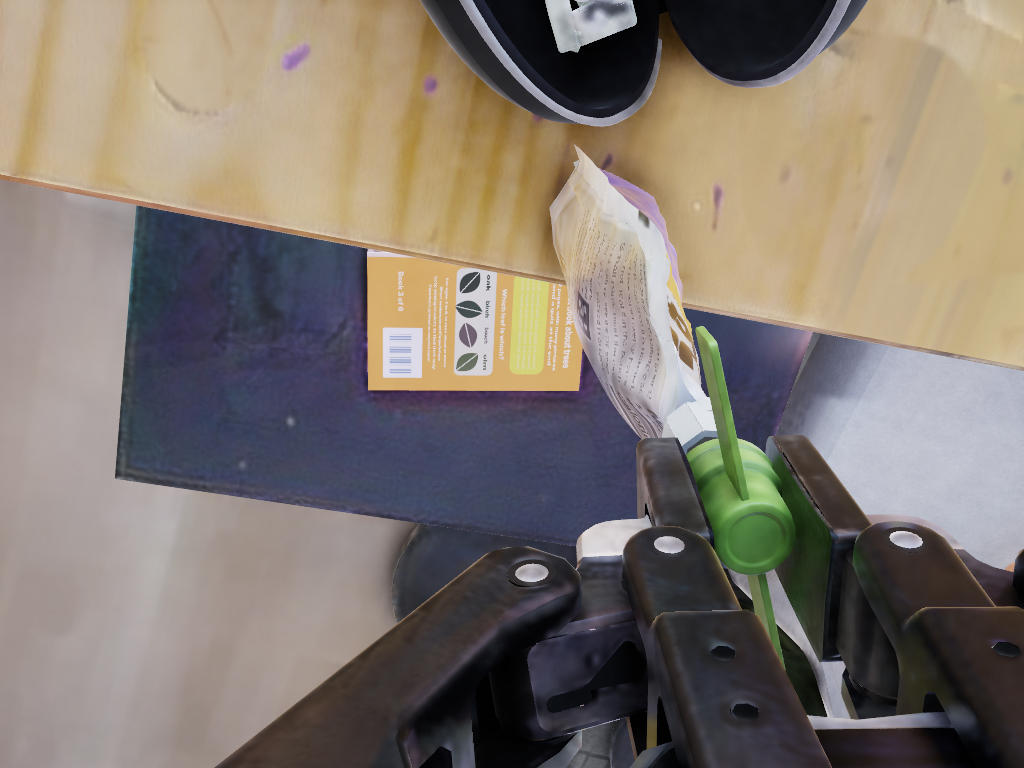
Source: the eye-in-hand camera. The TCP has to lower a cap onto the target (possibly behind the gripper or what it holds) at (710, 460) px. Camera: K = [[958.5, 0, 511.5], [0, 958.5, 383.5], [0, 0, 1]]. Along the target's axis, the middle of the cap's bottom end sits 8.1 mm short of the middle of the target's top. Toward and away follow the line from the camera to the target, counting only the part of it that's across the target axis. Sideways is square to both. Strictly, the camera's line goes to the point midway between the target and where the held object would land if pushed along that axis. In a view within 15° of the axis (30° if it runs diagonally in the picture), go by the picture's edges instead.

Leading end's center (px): [721, 484]
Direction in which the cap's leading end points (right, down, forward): [-0.07, -0.33, 0.94]
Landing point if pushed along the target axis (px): [708, 462]
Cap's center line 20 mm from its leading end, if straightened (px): [758, 547]

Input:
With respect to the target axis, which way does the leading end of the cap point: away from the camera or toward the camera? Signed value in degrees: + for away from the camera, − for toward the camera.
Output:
4
